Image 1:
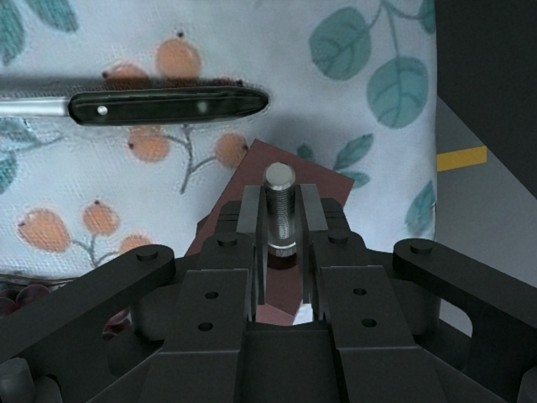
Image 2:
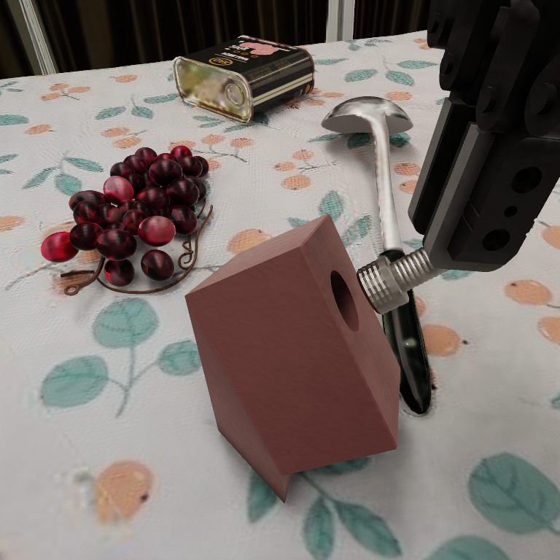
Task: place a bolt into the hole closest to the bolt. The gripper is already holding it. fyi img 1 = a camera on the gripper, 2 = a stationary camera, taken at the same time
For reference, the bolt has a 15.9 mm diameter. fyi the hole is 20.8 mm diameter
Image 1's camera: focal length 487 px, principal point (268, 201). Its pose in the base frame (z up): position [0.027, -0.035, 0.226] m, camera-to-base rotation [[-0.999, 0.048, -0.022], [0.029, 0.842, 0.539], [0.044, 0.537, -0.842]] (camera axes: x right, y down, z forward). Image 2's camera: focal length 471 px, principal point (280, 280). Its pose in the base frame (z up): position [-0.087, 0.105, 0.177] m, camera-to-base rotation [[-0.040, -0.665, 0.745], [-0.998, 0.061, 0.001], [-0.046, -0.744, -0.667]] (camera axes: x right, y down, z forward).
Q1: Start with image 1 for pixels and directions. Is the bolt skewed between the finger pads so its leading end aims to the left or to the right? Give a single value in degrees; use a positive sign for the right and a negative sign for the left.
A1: 1
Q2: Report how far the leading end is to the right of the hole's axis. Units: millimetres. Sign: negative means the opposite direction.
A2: 0.6
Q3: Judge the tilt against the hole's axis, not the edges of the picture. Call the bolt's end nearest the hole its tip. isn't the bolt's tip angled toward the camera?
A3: no
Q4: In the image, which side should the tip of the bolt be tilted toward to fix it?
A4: Left
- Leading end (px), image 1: (282, 238)
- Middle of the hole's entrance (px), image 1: (279, 245)
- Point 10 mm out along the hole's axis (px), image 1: (281, 234)
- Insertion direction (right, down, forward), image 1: [-0.07, 0.50, 0.86]
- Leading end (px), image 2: (367, 293)
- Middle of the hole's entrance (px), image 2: (345, 300)
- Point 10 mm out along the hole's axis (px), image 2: (374, 290)
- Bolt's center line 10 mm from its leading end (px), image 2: (397, 278)
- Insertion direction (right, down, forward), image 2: [-0.86, 0.35, 0.36]
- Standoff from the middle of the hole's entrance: 7.8 mm
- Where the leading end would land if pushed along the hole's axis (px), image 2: (344, 301)
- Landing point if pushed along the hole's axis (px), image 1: (280, 246)
